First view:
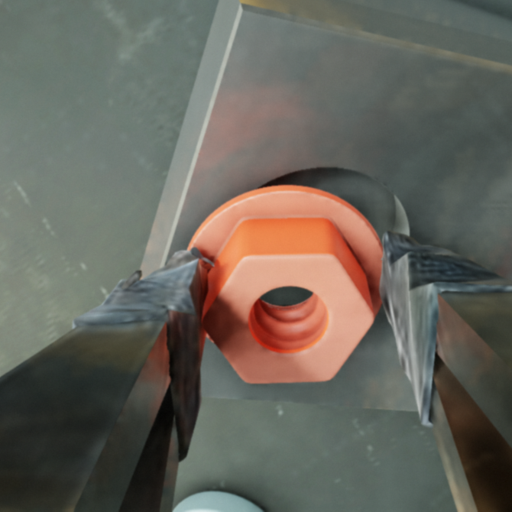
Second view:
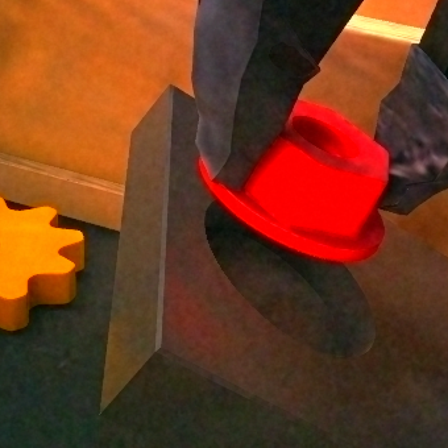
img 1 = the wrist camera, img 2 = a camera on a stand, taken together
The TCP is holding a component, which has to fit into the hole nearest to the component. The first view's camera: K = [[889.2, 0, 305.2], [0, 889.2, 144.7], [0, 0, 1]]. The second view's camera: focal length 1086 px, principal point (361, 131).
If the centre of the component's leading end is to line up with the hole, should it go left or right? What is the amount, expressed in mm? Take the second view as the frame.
8.7 mm right
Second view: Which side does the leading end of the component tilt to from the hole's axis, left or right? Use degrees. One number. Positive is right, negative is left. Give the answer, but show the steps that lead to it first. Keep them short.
Leading end at (289, 201)
10 mm back along its center line: (316, 153)
If it were straight, that would be at (326, 159)
The difference has a component of 11.8 px left
At about 5.94 px/mm, that's 11.8 / 5.94 = 2.0 mm
Its tail end leans asin(2.0 / 10) = 12° that way, so its leading end points right
Final answer: 12
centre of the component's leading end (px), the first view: (284, 274)
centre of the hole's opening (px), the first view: (312, 254)
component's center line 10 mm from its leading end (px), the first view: (287, 307)
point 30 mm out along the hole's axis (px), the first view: (356, 371)
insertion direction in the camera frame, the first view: [-0.22, -0.50, 0.84]
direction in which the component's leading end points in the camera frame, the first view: [-0.06, -0.41, 0.91]
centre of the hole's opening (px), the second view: (292, 273)
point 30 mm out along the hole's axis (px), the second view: (402, 152)
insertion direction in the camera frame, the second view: [-0.63, 0.71, 0.31]
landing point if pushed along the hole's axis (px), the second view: (253, 242)
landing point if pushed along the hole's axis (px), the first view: (273, 237)
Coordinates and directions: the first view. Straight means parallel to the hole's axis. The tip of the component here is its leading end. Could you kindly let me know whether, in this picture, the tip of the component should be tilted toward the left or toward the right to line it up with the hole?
The tip should be tilted toward the left.
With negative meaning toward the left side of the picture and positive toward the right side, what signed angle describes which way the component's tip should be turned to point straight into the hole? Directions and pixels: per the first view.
-7°
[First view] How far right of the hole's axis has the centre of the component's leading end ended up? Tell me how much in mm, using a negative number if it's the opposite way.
-5.7
